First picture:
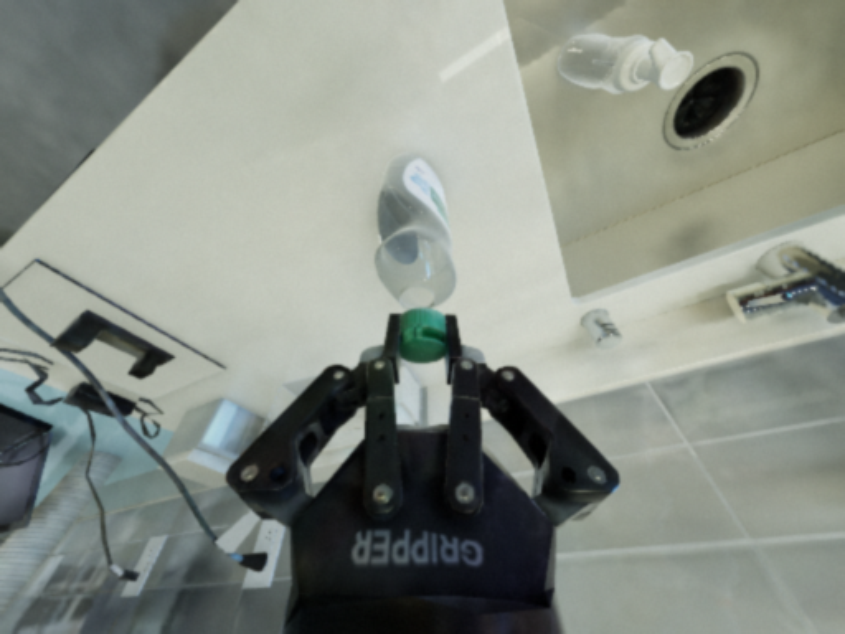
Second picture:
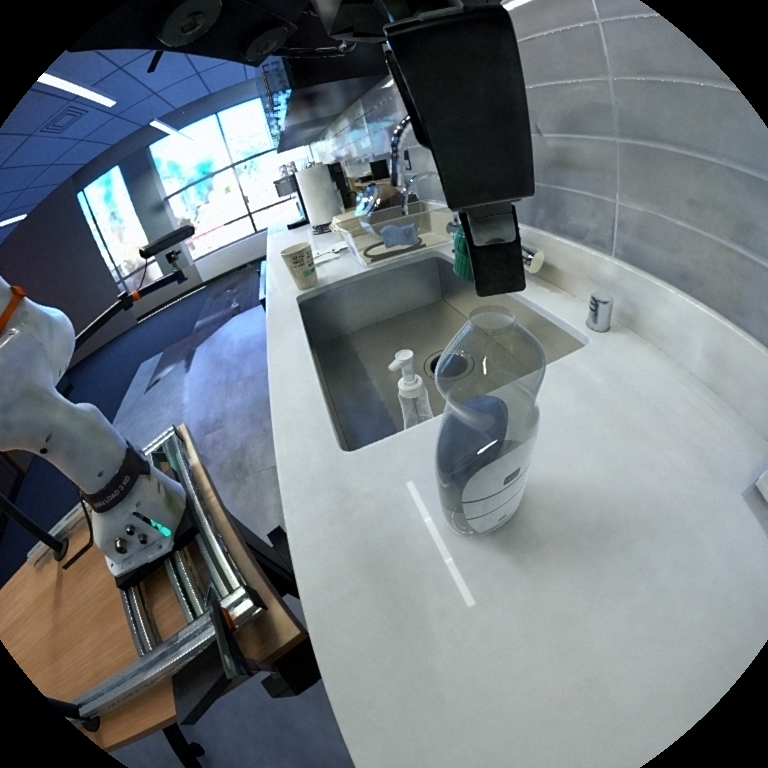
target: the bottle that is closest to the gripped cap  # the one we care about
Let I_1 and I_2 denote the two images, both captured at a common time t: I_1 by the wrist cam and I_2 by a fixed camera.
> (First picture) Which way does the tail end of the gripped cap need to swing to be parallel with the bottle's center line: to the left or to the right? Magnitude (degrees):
1 deg right
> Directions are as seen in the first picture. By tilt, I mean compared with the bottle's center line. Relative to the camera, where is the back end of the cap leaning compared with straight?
Away from the camera
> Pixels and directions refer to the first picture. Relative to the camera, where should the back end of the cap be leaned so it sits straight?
Toward the camera
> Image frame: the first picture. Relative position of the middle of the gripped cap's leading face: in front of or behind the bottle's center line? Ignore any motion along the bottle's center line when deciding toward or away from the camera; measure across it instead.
in front
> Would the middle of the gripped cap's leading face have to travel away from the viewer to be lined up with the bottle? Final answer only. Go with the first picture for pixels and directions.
yes
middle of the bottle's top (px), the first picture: [416, 296]
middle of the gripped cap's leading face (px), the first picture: [422, 322]
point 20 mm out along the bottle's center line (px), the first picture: [417, 317]
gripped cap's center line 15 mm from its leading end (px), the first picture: [422, 344]
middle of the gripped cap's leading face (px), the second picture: [484, 273]
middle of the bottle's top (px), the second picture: [491, 323]
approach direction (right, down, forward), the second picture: [0.21, 0.74, 0.64]
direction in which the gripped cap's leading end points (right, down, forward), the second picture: [0.03, 0.72, 0.69]
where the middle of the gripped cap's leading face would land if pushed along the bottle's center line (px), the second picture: [487, 320]
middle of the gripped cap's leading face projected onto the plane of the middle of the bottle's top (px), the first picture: [421, 294]
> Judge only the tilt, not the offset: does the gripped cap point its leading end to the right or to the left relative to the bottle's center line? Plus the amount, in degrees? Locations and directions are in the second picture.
11 deg left
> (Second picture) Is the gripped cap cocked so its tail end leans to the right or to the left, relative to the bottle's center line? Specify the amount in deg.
11 deg right
